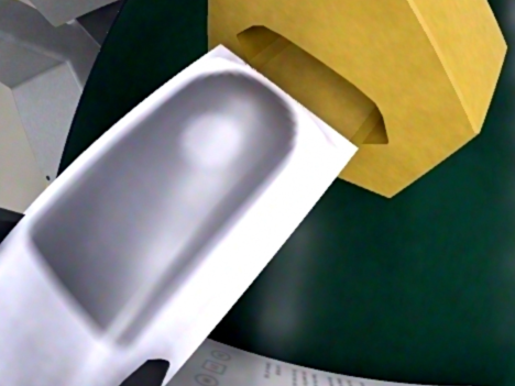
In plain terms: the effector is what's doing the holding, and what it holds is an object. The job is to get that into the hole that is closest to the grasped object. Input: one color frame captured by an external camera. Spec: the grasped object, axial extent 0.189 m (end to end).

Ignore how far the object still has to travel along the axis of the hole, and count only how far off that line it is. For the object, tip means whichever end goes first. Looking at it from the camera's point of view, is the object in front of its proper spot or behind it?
behind
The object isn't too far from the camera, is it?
Yes, it is.
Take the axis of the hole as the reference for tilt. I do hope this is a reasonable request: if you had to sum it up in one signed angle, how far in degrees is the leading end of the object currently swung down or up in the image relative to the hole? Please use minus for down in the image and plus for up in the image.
-2°
